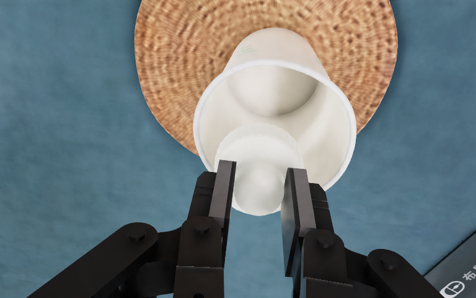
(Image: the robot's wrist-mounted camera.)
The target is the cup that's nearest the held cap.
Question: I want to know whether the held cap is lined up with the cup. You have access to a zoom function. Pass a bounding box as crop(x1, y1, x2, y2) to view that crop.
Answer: crop(150, 8, 440, 298)
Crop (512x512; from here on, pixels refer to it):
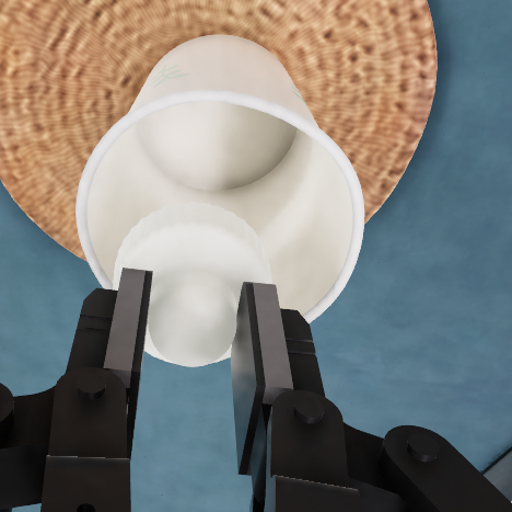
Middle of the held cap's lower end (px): [191, 274]
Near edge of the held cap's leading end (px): [191, 201]
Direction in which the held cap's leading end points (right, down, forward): [0.04, -0.40, 0.92]
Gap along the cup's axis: 6 mm
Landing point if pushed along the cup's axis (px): [192, 261]
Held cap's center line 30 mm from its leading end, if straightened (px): [189, 348]
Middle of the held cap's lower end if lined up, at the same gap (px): [216, 245]

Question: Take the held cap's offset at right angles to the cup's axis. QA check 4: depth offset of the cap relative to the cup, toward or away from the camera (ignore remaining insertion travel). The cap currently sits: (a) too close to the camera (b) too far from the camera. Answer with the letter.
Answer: b

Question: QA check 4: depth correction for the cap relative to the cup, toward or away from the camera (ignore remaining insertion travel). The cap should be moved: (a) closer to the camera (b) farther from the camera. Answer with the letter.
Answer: a

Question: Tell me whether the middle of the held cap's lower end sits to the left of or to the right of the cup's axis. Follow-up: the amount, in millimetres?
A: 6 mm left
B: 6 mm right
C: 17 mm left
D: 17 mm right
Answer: A

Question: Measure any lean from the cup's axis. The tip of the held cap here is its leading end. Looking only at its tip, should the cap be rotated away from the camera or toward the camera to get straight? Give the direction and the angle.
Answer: Toward the camera, 7°

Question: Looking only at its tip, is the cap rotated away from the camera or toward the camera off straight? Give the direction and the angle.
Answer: Away from the camera, 7°
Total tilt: 7°
